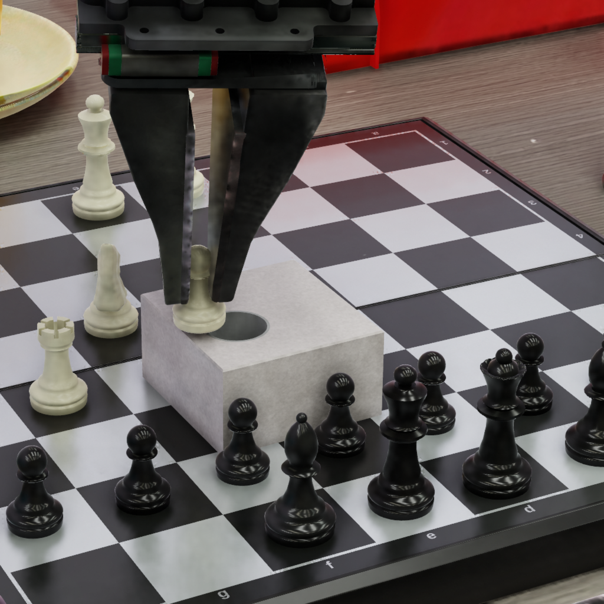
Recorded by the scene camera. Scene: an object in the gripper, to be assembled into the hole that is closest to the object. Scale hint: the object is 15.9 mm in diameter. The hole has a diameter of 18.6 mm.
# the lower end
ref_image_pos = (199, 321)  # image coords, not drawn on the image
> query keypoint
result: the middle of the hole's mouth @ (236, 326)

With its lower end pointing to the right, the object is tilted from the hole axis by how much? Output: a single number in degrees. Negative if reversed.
1
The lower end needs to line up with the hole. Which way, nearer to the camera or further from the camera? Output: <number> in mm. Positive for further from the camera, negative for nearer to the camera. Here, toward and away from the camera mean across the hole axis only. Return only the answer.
2.5
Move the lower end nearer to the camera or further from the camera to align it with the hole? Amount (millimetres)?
2.5 mm further
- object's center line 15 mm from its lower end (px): (198, 276)
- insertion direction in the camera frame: [-0.01, 0.89, 0.45]
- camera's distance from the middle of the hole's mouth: 66.0 cm
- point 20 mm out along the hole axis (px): (235, 265)
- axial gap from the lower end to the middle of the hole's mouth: 2.9 mm
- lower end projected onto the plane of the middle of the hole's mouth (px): (199, 330)
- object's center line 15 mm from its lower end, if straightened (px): (199, 276)
